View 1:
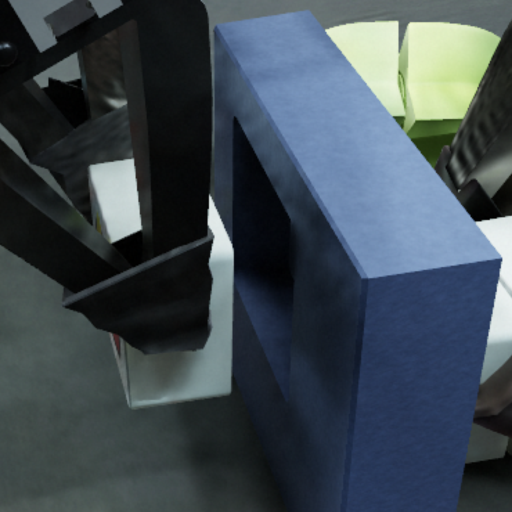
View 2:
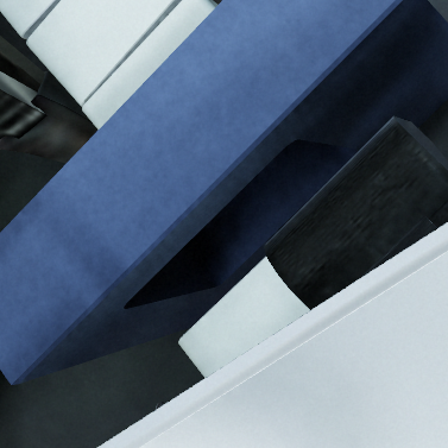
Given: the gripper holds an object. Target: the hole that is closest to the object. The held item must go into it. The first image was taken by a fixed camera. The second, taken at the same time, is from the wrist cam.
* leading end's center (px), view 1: (210, 270)
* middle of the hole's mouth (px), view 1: (260, 256)
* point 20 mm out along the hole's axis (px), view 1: (162, 271)
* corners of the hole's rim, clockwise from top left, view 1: (233, 111), (296, 227), (288, 406), (232, 279)
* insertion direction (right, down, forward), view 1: [0.99, -0.15, 0.00]
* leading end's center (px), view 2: (284, 265)
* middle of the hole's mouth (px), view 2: (251, 222)
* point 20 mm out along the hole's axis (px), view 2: (320, 303)
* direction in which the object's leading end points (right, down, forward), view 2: [-0.64, -0.71, 0.29]
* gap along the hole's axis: 9.9 mm
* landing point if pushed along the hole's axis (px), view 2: (251, 226)
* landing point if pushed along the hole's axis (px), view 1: (258, 263)

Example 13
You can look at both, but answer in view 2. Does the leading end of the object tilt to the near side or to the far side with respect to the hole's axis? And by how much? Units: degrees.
1° to the far side

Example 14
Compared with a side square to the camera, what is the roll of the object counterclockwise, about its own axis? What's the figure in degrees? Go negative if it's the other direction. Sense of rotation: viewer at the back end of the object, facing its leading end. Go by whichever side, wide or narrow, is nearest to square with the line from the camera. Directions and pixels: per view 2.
18

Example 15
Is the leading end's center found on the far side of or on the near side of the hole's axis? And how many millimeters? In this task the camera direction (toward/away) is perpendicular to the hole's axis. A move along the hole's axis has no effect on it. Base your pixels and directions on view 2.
2.9 mm to the far side

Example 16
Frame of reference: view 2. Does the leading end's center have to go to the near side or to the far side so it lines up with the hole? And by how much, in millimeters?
2.9 mm to the near side
